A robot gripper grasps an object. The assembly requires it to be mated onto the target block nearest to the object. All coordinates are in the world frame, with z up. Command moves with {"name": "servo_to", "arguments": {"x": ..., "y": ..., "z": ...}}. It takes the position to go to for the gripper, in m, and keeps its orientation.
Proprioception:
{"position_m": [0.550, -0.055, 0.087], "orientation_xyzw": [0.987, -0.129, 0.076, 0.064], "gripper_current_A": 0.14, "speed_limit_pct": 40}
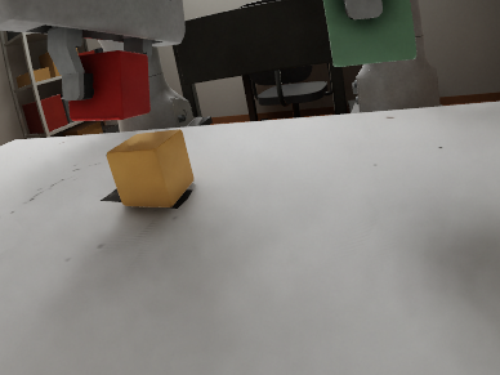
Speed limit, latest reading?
40%
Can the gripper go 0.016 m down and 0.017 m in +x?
{"name": "servo_to", "arguments": {"x": 0.567, "y": -0.055, "z": 0.071}}
